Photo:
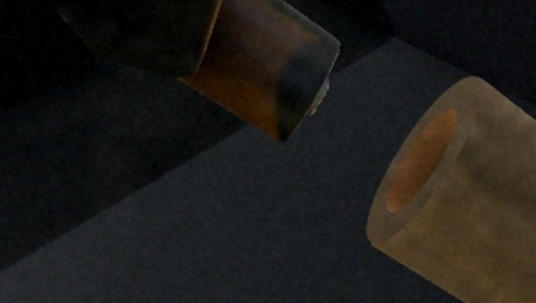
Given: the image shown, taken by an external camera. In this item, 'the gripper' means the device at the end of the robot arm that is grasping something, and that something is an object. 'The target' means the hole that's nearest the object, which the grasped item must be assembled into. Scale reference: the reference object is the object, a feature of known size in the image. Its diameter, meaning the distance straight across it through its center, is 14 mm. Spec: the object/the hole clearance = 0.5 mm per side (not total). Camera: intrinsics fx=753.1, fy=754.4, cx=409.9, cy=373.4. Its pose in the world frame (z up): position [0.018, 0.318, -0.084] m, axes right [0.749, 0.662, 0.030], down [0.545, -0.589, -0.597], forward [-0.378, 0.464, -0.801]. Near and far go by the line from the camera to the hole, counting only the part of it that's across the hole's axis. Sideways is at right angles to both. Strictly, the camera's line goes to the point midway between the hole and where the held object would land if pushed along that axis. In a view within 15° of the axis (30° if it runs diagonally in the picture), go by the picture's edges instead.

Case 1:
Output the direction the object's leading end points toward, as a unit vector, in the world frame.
[0.72, 0.45, -0.53]
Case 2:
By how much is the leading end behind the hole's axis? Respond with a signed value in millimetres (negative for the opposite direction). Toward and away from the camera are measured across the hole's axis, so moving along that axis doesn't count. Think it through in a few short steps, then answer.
Leading end at [320, 100], hole at [420, 160]
Gap along the axis ≈ 14.4 mm
Pushed straight in, it lands at [413, 164]
Its miss has a component of 3.3 px away from the viewer
Scale that way ≈ 2.14 px/mm
Offset = 3.3 / 2.14 = 1.5 mm
Answer: 1.5
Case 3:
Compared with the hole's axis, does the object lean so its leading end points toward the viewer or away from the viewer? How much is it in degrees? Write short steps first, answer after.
If it were straight, the object would be seen about 82° from end-on
It's seen about 84° from end-on
Its tail end leans 84 - 82 = 2° away from the viewer, so its leading end points toward the viewer
Answer: Toward, 2°
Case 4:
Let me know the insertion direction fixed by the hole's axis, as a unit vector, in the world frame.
[0.69, 0.46, -0.56]
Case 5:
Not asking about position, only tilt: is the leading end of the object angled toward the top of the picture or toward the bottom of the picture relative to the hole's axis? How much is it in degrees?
Up, 1°
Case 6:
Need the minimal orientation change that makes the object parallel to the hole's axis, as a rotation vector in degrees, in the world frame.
[0, 2, 1]
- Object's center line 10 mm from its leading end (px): [247, 51]
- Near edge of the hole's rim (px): [434, 170]
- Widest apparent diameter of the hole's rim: 120 px
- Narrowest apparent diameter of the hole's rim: 33 px
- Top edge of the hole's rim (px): [453, 109]
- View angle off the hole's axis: 74°
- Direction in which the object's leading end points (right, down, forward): [0.82, 0.44, 0.36]
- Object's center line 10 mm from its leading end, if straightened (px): [247, 50]
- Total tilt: 2°
